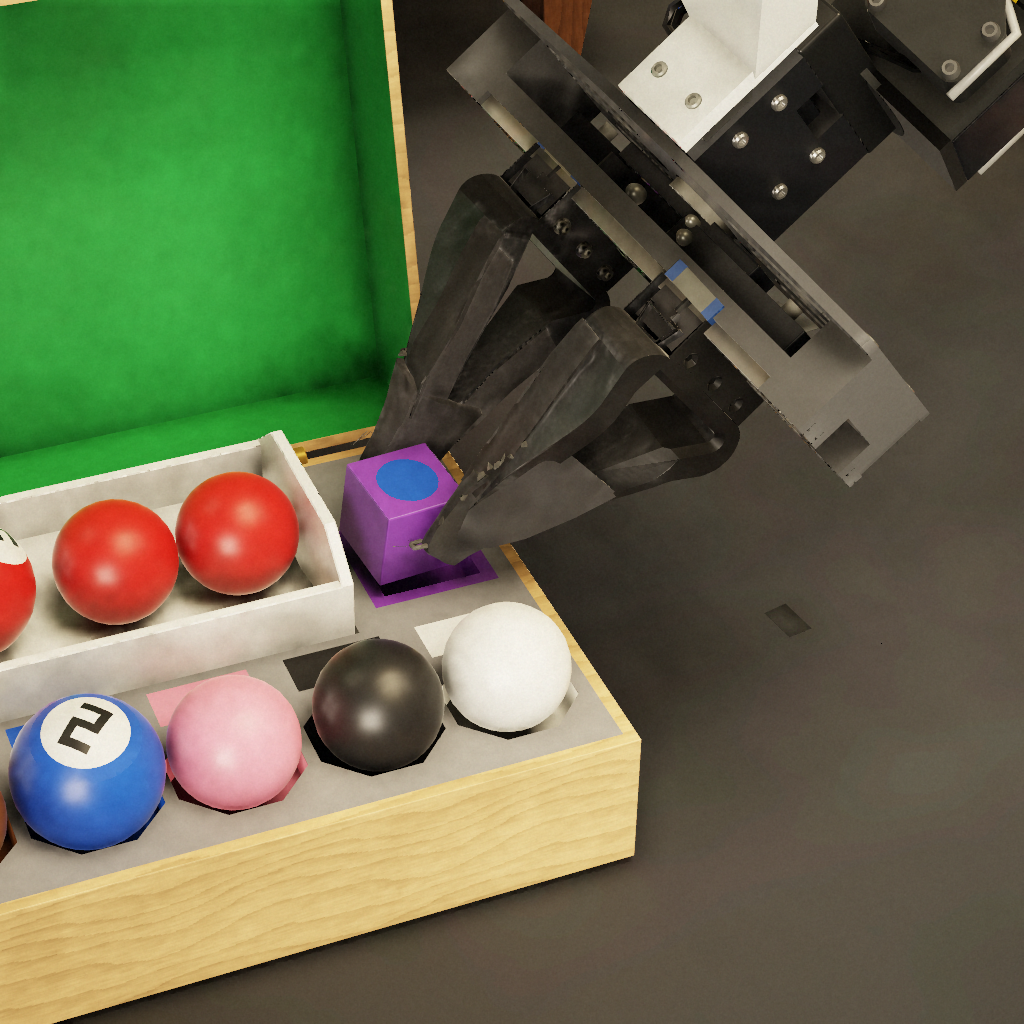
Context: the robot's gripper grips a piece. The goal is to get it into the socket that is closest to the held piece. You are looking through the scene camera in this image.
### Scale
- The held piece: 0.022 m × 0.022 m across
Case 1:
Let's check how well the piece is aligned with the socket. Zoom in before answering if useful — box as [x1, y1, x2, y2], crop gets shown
[280, 410, 540, 670]
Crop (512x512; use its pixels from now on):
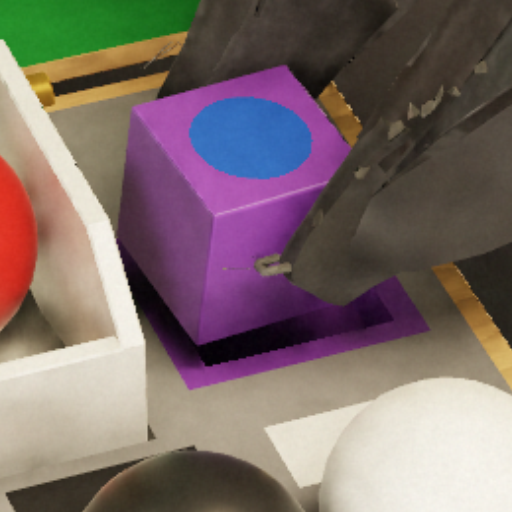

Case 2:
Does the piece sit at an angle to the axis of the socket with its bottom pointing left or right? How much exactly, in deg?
6° left

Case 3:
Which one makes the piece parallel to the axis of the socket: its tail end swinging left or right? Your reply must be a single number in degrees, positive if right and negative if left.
-6

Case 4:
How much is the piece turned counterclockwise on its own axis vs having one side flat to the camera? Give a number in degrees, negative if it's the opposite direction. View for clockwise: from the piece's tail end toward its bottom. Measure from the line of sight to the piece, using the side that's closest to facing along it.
+34

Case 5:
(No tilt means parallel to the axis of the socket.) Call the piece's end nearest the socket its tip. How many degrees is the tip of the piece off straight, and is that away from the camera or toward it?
5°, away from the camera

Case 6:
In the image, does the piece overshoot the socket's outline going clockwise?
No.

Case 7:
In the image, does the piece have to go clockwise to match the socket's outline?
Yes.

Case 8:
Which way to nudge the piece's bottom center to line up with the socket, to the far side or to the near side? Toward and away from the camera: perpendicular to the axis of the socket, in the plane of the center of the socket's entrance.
far side

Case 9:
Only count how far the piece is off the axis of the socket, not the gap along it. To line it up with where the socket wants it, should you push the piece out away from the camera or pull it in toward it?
Push out

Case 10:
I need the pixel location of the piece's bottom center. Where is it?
(232, 269)

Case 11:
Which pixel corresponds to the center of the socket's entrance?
(265, 285)

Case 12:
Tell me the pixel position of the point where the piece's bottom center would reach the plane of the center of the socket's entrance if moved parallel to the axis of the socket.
(233, 299)
